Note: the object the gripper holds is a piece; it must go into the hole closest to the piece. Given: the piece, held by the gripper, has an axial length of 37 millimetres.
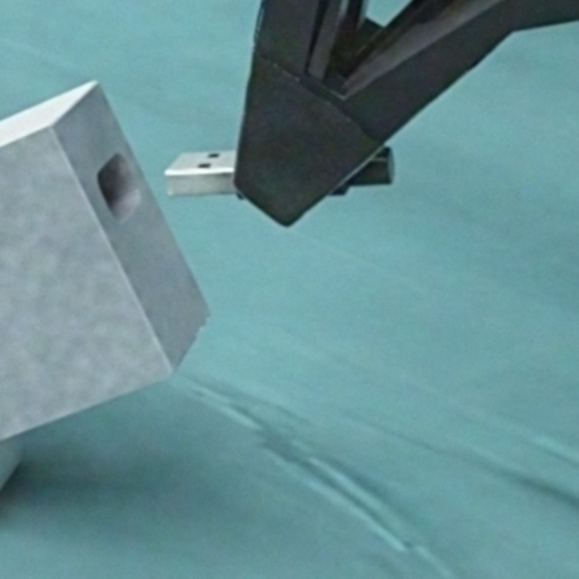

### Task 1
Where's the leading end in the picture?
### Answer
[175, 174]
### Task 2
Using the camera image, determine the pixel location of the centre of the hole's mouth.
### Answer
[119, 188]
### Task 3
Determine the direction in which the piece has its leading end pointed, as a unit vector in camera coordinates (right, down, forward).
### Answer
[-0.97, 0.02, 0.24]
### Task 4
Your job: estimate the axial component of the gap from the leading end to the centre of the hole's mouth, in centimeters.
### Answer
1.39 cm
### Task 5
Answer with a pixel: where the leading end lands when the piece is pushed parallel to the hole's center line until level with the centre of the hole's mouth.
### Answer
[105, 203]
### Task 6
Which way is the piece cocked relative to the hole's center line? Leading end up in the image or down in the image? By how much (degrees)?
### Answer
Up, 19°
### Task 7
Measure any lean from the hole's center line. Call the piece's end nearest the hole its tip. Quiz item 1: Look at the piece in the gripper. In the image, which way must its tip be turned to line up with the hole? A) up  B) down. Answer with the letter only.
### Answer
B
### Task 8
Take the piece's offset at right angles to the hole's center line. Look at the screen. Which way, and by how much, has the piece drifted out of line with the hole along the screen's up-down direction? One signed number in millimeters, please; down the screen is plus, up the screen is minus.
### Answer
+1.6 mm
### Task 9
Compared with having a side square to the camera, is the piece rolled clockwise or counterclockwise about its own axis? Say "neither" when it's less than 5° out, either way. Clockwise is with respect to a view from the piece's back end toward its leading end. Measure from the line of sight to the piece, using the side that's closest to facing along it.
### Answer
Counterclockwise
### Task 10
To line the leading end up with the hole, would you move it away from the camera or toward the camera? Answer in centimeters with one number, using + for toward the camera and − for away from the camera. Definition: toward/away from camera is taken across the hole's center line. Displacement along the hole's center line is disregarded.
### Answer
-0.89
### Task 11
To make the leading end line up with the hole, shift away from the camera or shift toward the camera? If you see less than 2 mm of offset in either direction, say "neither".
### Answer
Away
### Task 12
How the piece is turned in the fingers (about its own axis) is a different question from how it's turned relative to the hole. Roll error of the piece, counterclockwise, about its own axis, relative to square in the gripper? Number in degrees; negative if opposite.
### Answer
-1
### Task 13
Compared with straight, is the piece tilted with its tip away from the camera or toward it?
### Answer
It's tilted with its tip toward the camera.
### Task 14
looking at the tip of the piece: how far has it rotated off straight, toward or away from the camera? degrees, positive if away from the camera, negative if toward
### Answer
-3°
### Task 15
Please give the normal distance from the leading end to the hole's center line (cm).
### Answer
0.90 cm
